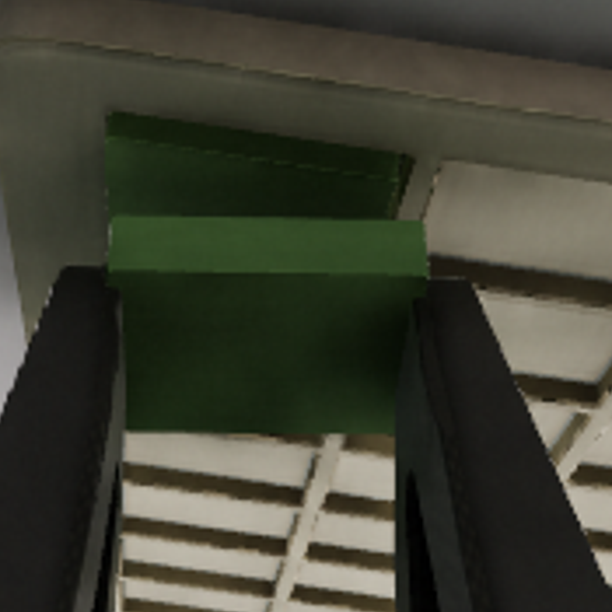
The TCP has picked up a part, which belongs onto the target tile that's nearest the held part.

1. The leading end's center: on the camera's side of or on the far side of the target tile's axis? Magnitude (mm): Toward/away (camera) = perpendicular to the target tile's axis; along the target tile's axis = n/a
Camera's side, 5.3 mm
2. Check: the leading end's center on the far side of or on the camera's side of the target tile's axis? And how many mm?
Camera's side, 5.3 mm
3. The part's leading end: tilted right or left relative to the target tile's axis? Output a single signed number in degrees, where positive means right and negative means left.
-6.5
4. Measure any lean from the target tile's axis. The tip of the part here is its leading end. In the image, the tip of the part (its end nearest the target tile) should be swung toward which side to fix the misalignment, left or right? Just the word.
right
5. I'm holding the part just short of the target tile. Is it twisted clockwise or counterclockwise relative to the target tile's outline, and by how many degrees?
Counterclockwise, 3.0 degrees.
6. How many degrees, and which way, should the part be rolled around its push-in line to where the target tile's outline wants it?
3.0° clockwise.
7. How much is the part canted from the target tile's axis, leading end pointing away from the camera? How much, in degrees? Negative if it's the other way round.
11.8
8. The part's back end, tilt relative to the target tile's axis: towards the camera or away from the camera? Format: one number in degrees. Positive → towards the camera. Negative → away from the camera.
11.8
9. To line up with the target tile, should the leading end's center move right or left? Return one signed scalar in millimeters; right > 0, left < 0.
-3.0
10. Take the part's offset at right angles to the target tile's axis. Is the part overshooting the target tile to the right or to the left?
right
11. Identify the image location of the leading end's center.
(265, 304)
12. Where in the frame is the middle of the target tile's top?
(243, 221)
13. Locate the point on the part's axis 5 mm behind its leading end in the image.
(264, 355)
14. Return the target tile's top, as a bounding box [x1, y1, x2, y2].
[102, 136, 399, 294]
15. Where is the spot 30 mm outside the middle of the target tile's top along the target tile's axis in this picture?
(188, 558)
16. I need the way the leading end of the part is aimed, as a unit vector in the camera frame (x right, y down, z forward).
[-0.02, -0.72, 0.69]
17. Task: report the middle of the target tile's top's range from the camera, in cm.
15.4 cm
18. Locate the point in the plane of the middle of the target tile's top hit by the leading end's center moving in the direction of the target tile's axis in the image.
(280, 201)
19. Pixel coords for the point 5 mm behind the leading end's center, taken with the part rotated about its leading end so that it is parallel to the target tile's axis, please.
(256, 360)
